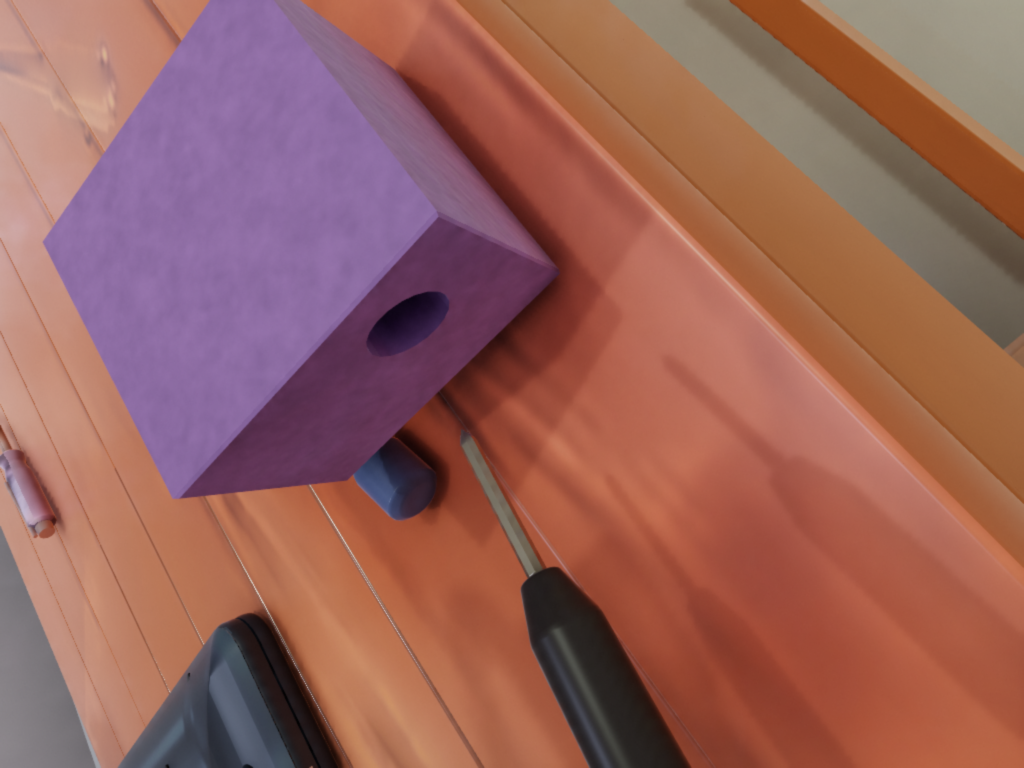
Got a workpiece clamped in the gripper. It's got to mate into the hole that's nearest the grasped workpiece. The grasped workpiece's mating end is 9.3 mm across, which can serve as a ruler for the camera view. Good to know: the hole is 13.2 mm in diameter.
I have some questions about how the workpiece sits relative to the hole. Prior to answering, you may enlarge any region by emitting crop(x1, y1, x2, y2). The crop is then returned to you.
crop(300, 170, 880, 750)
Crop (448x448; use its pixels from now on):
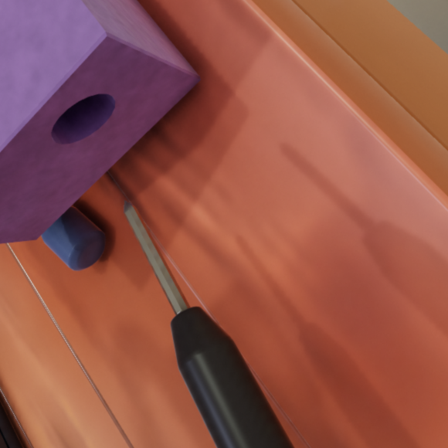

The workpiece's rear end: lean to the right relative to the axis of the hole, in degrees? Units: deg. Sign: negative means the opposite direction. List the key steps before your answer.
Leading end at [124, 199]
30 mm back along its center line: [209, 360]
If it were straight, that would be at [228, 350]
The difference has a component of 20.4 px to the left
At about 6.66 px/mm, that's 20.4 / 6.66 = 3.1 mm
Its rear end leans asin(3.1 / 30) = 6° that way, so its leading end points to the right
So: -6

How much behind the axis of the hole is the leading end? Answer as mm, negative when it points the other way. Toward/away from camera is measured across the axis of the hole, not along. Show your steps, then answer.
Leading end at [124, 199], hole at [84, 119]
Gap along the axis ≈ 16.0 mm
Pushed straight in, it lands at [76, 130]
Its miss has a component of 5.0 px away from the viewer
Scale that way ≈ 2.55 px/mm
Offset = 5.0 / 2.55 = 2.0 mm
So: 2.0

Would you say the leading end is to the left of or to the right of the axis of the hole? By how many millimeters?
Left, 2.3 mm

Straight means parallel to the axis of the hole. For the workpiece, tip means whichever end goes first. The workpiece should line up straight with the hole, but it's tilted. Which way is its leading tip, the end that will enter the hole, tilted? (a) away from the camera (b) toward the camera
a

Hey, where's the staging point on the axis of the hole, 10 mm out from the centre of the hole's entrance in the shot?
[113, 162]

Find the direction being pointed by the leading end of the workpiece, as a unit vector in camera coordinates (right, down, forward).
[-0.45, -0.76, 0.48]

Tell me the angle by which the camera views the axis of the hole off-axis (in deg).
63°
